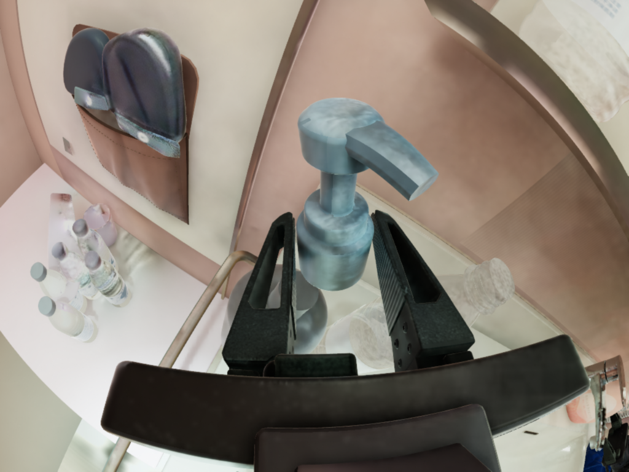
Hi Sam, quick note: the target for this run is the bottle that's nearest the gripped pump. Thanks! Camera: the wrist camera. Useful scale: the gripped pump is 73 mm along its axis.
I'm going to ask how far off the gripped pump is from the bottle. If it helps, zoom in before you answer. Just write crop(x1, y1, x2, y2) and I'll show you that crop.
crop(220, 20, 510, 310)
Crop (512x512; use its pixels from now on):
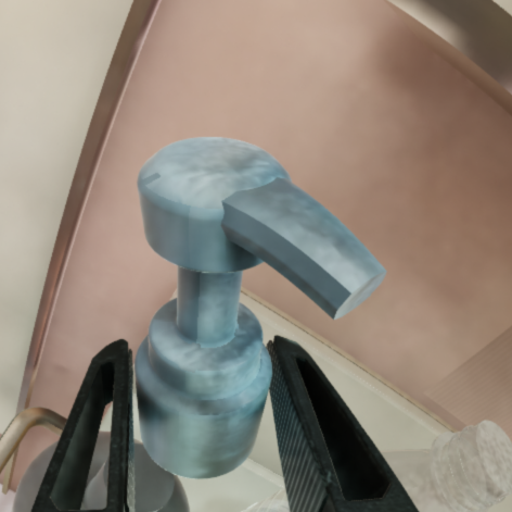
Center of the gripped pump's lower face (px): (198, 428)
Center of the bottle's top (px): (139, 477)
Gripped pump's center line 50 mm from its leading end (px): (210, 269)
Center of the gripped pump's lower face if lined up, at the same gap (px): (185, 426)
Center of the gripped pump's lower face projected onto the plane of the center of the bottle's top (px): (150, 479)
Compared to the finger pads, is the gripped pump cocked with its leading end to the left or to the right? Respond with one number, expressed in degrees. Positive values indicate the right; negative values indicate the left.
0.4
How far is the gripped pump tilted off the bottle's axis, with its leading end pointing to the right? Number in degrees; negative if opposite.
20.6
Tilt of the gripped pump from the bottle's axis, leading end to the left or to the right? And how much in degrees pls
Right, 20.6°
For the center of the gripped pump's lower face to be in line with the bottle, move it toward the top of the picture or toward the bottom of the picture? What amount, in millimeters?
Up, 0.2 mm
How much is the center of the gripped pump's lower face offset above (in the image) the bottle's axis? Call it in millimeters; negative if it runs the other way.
-0.2
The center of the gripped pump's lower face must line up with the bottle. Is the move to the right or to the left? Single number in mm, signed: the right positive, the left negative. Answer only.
-3.5
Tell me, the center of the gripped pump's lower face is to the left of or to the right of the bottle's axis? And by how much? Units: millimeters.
Right, 3.5 mm
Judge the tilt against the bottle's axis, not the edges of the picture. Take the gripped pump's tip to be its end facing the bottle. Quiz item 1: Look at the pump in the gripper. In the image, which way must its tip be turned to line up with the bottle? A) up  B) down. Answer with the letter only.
A
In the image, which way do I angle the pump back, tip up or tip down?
Tip up
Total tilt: 22.0°
